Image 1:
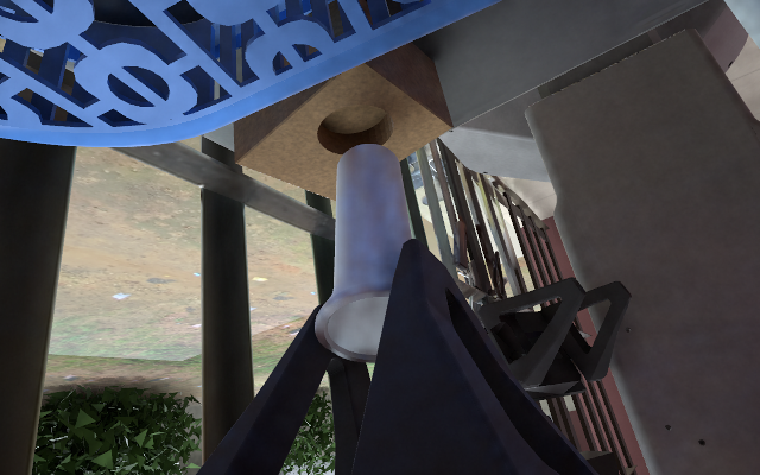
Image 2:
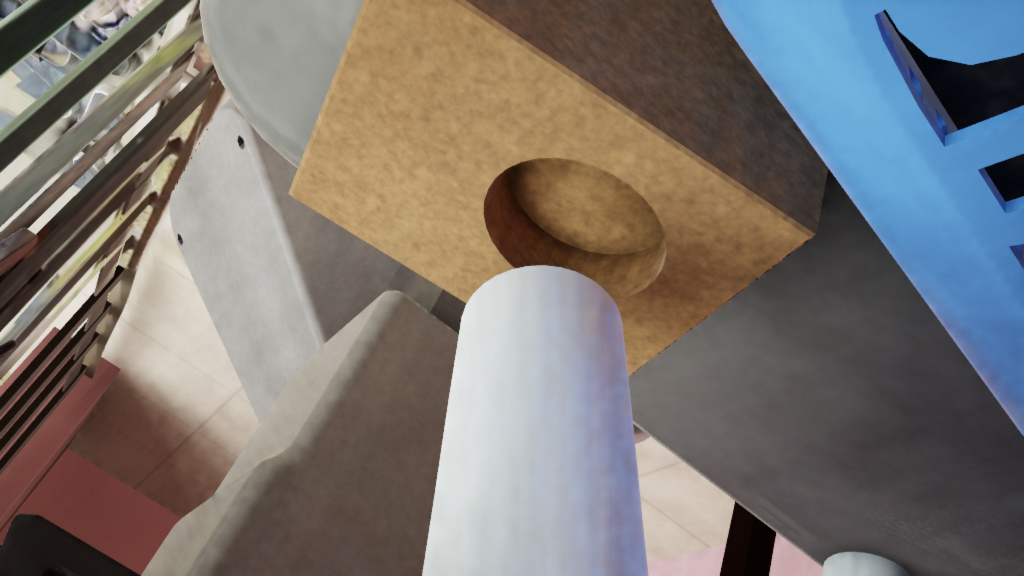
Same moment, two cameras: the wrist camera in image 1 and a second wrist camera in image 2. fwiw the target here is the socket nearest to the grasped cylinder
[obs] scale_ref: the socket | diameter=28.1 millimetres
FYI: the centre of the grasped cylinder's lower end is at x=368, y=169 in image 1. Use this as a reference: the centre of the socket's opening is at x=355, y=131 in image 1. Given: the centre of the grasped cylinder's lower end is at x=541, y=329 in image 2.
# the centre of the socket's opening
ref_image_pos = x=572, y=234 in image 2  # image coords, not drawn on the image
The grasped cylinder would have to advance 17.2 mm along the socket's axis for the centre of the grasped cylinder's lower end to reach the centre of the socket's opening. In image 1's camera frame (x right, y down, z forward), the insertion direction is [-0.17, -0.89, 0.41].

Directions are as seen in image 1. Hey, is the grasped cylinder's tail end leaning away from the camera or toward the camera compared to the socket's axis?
toward
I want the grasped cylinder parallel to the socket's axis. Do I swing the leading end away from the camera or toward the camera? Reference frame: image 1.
toward
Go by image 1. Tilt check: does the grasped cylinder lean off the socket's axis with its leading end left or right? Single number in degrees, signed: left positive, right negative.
-4
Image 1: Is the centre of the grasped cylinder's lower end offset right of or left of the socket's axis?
right
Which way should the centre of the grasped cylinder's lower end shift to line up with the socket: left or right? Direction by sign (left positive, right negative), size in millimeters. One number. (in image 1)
2.0
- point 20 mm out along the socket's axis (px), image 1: x=364, y=177
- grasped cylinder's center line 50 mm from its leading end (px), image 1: x=376, y=280
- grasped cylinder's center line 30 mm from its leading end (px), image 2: x=537, y=501
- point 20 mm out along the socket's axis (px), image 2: x=527, y=334
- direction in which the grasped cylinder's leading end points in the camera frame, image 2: [0.04, -0.58, 0.81]
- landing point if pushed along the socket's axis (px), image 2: x=578, y=244
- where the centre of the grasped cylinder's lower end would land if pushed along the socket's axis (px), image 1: x=361, y=130
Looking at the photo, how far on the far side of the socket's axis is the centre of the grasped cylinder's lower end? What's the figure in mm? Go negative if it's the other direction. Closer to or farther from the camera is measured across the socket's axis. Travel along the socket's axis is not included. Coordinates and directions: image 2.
1.5
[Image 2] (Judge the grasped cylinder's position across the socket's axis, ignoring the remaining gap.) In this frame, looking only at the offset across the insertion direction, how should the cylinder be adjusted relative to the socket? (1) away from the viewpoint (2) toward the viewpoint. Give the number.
2
